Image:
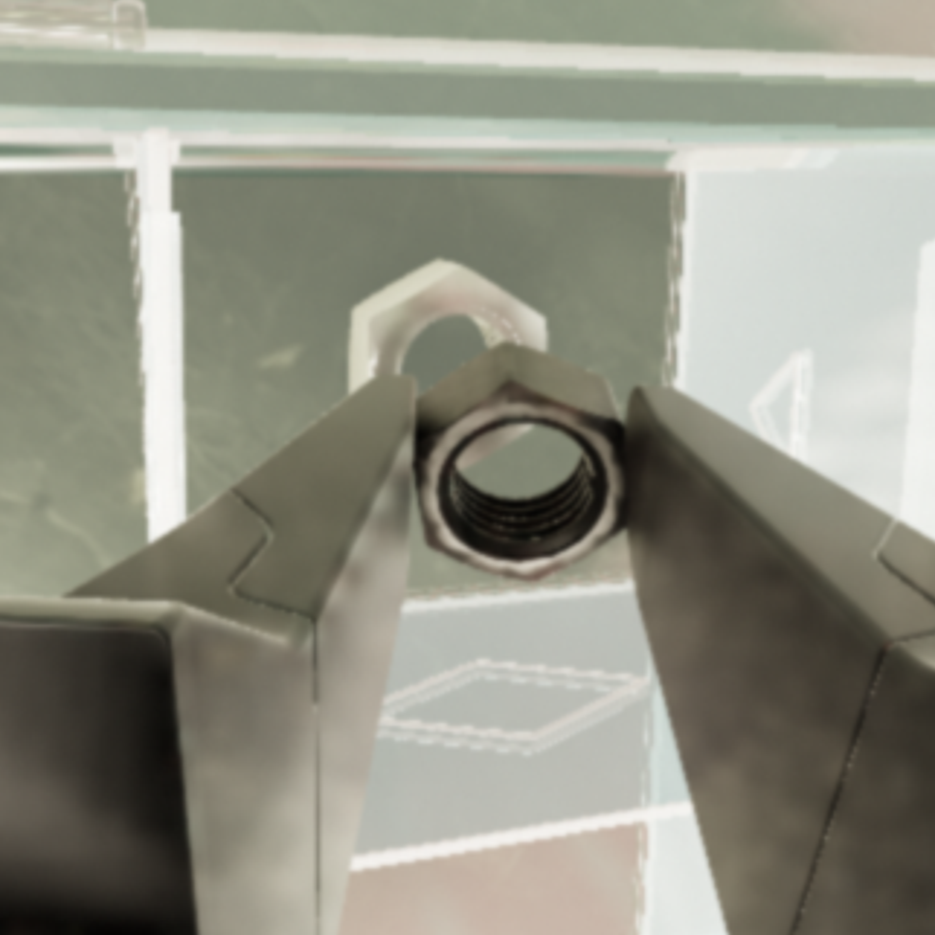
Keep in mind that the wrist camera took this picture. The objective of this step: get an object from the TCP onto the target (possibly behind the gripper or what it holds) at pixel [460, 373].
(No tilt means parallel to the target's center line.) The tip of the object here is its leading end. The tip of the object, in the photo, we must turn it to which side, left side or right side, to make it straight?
left
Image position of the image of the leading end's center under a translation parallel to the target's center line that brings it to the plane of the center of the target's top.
[463, 401]
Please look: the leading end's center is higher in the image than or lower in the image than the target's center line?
Lower
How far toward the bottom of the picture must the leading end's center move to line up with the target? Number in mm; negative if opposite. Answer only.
-4
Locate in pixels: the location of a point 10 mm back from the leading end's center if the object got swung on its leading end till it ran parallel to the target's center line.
[550, 460]
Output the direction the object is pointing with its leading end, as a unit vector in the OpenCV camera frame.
[0.02, -0.45, 0.89]
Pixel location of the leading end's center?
[514, 435]
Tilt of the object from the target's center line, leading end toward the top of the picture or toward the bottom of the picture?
Up
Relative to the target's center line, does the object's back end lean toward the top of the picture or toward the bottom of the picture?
Down
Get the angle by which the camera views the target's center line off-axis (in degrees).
21
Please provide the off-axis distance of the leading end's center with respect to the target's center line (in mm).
4
